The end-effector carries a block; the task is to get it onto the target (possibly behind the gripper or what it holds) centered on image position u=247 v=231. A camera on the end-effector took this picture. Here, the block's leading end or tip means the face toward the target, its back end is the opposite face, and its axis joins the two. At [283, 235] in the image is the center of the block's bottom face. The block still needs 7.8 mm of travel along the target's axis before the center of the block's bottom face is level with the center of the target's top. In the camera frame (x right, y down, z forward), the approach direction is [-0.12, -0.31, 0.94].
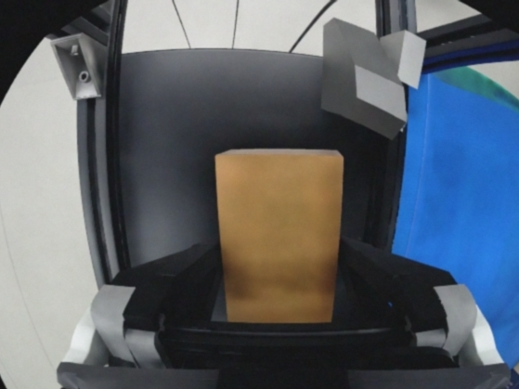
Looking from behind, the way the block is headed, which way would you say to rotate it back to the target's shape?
Clockwise.
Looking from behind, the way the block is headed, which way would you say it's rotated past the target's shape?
Counterclockwise.
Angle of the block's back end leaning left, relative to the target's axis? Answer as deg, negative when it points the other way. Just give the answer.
9
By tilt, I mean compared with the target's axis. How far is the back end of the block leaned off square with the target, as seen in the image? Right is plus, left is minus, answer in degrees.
-9°
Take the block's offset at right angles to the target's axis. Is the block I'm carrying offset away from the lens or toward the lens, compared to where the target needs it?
It's offset away from the lens.
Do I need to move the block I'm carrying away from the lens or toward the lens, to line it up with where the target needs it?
I need to move it toward the lens.
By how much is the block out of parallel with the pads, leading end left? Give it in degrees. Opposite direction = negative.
1
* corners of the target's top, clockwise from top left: [121, 53], [378, 63], [340, 353], [152, 359]
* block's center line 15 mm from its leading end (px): [283, 244]
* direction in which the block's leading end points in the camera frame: [0.03, -0.32, 0.95]
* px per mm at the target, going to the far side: 1.5
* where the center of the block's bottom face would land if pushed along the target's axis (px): [281, 230]
